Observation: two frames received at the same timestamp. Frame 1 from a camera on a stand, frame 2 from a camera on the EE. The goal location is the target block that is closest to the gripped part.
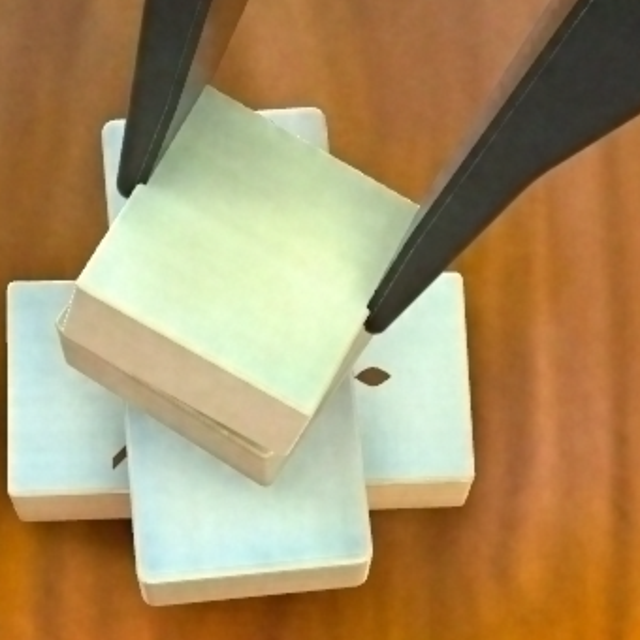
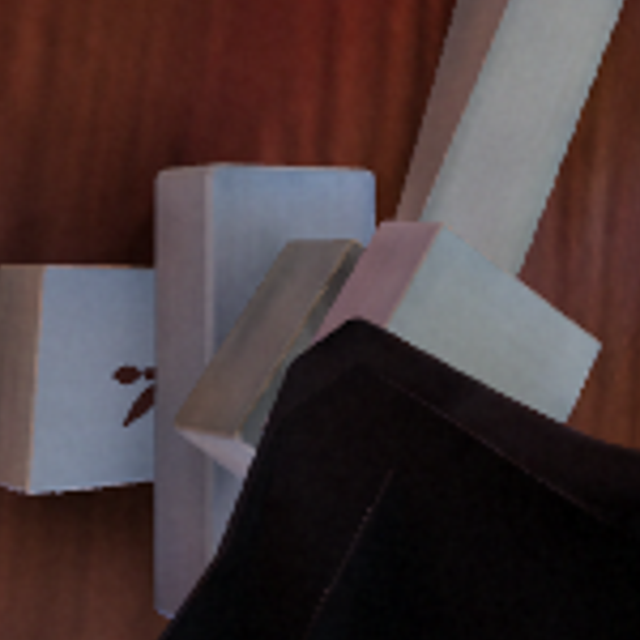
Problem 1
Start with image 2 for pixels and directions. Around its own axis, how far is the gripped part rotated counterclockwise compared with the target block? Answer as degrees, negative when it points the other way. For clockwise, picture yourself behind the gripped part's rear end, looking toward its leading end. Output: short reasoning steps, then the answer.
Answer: Across its leading end, its midline runs from (349, 485) to (461, 277)
Matched to the target block, that would run from (341, 480) to (468, 283)
So it's rolled about 5° counterclockwise
Final answer: +5

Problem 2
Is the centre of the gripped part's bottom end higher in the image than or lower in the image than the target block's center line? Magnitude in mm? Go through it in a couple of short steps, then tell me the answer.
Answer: Leading end at (407, 378), target block at (372, 397)
Gap along the axis ≈ 6.9 mm
Pushed straight on, it lands at (372, 374)
Its miss has a component of 23.2 px up in the image
Scale that way ≈ 7.82 px/mm
Offset = 23.2 / 7.82 = 3.0 mm
Final answer: Higher, 3.0 mm

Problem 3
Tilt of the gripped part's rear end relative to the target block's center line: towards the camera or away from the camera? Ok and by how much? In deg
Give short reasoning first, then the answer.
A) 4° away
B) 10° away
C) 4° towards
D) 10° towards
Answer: Leading end at (407, 378)
10 mm back along its center line: (450, 389)
If it were straight, that would be at (463, 383)
The difference has a component of 10.8 px towards the camera
At about 5.91 px/mm, that's 10.8 / 5.91 = 1.8 mm
Its rear end leans asin(1.8 / 10) = 10° that way, so its leading end points away from the camera
Final answer: D

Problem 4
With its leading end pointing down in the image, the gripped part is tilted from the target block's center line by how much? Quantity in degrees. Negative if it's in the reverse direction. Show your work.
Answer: Leading end at (407, 378)
10 mm back along its center line: (450, 389)
If it were straight, that would be at (463, 383)
The difference has a component of 7.4 px down in the image
At about 8.5 px/mm, that's 7.4 / 8.5 = 0.9 mm
Its rear end leans asin(0.9 / 10) = 5° that way, so its leading end points up in the image
Final answer: -5

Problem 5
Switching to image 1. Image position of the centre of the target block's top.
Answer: (231, 291)

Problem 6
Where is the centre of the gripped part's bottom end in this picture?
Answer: (232, 296)

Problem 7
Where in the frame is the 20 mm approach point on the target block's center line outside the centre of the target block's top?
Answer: (229, 231)

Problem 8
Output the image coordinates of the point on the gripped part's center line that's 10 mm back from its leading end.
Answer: (248, 261)

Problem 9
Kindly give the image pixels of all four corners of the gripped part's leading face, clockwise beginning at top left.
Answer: (182, 138), (395, 260), (284, 460), (59, 334)

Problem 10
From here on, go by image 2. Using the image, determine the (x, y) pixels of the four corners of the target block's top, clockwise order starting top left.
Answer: (353, 233), (486, 363), (391, 561), (231, 440)

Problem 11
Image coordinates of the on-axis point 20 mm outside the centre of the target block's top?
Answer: (481, 411)

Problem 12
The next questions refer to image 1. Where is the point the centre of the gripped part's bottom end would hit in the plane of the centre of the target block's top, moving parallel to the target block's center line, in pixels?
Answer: (233, 315)
